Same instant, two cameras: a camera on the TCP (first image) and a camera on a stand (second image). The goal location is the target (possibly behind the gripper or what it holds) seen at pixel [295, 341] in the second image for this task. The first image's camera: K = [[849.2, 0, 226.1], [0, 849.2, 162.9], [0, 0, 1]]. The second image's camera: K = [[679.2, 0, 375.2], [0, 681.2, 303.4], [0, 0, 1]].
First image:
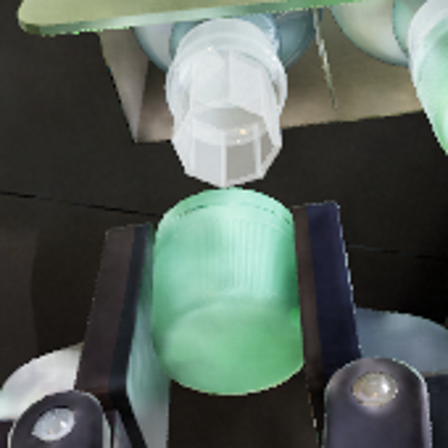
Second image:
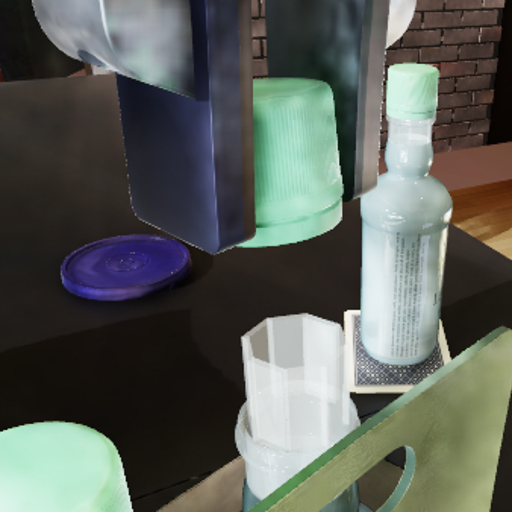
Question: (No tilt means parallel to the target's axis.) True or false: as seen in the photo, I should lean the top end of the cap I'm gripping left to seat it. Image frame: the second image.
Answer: False
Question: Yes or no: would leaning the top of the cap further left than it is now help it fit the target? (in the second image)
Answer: no
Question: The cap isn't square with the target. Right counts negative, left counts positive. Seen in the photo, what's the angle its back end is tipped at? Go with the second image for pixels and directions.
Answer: 4°
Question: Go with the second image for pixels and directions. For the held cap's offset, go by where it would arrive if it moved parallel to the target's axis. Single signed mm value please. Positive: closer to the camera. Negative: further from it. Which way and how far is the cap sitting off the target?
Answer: -4.6
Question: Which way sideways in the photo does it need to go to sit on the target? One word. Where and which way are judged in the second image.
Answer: right
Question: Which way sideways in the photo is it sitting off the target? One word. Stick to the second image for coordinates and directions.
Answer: left
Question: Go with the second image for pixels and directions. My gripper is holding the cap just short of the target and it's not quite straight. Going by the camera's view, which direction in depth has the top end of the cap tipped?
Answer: Away from the camera
